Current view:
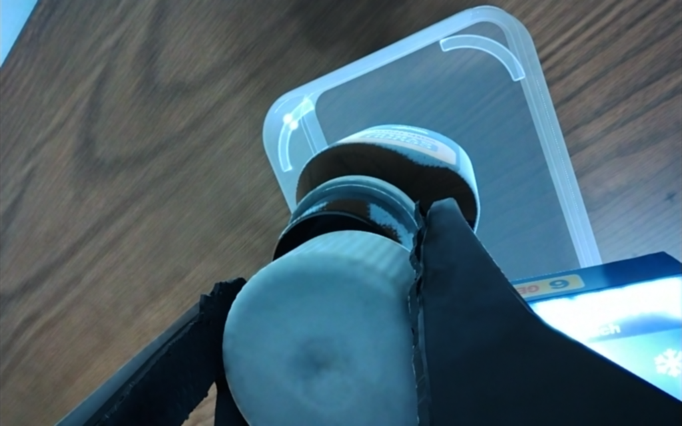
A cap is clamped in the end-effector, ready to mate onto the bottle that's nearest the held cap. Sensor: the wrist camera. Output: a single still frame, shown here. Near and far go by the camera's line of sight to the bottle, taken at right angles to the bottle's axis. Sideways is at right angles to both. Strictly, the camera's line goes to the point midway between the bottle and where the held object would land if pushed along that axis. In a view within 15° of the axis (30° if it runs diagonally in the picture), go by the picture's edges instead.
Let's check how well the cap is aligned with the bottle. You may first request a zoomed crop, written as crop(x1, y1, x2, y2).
crop(220, 56, 590, 426)
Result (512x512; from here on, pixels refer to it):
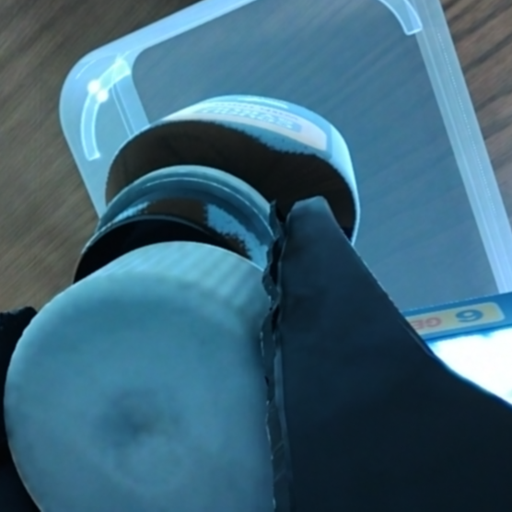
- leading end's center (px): (186, 372)
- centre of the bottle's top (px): (161, 311)
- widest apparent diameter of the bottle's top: 201 px
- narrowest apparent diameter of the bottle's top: 176 px
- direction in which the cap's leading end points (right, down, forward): [0.29, -0.13, 0.95]
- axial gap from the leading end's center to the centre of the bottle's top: 6.9 mm
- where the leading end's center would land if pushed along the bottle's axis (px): (199, 344)
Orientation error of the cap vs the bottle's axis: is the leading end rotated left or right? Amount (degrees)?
right, 5.5°
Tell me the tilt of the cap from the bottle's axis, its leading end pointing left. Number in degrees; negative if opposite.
-5.5
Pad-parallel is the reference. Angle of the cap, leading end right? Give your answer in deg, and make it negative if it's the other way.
1.4
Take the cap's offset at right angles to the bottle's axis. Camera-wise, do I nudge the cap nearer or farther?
nearer
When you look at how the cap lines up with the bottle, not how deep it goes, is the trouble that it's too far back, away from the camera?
Yes
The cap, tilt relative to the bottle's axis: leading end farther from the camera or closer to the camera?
farther
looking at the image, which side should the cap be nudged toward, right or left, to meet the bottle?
left
